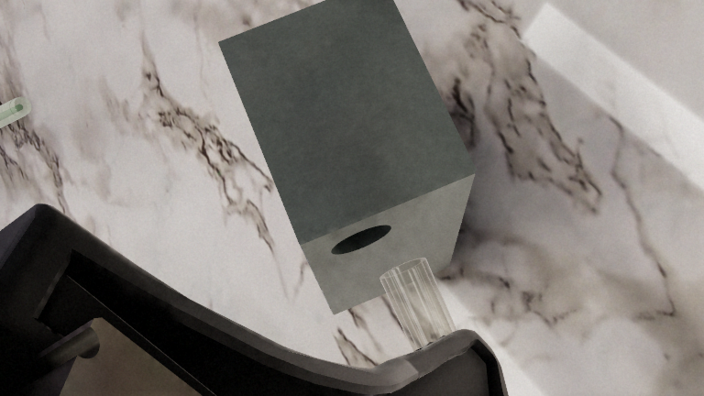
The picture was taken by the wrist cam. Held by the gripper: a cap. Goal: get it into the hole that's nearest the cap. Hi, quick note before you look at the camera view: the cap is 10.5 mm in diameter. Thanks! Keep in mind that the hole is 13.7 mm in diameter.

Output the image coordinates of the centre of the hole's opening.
x=361, y=240
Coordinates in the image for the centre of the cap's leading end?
x=402, y=268
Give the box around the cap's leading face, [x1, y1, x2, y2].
[379, 257, 425, 278]
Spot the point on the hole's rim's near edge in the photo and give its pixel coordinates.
x=357, y=232
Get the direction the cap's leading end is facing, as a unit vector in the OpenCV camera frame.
[-0.39, -0.88, 0.27]
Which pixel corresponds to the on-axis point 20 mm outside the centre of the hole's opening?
x=398, y=327
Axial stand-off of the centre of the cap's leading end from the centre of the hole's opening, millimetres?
9.1 mm
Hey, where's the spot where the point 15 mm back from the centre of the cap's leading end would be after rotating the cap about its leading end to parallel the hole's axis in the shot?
x=432, y=335
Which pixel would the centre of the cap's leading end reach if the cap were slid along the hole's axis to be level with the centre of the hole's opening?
x=385, y=229
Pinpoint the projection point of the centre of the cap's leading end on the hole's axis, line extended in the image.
x=377, y=278
